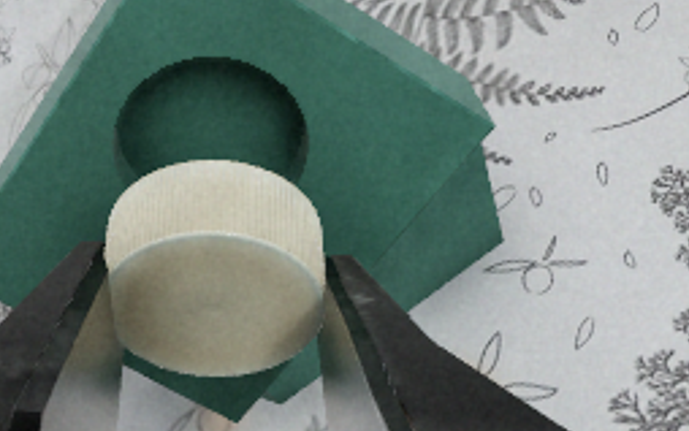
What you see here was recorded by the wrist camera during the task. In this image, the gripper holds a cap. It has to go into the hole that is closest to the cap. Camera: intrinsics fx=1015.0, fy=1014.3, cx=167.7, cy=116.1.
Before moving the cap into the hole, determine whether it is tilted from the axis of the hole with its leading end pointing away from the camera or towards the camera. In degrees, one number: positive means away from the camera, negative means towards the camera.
-15
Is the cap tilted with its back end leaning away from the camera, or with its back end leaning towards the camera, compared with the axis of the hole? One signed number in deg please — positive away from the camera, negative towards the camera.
15
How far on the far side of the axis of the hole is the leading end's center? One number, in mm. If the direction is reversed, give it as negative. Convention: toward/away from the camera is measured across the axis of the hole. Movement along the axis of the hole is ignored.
4.2
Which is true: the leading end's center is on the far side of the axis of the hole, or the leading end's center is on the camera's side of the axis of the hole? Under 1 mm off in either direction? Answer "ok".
Far side
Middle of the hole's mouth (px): (210,147)
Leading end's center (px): (214,237)
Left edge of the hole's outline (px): (112,150)
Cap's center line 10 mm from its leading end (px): (212,292)
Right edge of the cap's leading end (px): (321,238)
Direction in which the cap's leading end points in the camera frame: [0.05, -0.65, 0.76]
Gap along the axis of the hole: 20.1 mm
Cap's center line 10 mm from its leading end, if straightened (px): (215,277)
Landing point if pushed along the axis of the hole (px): (212,170)
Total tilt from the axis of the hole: 15°
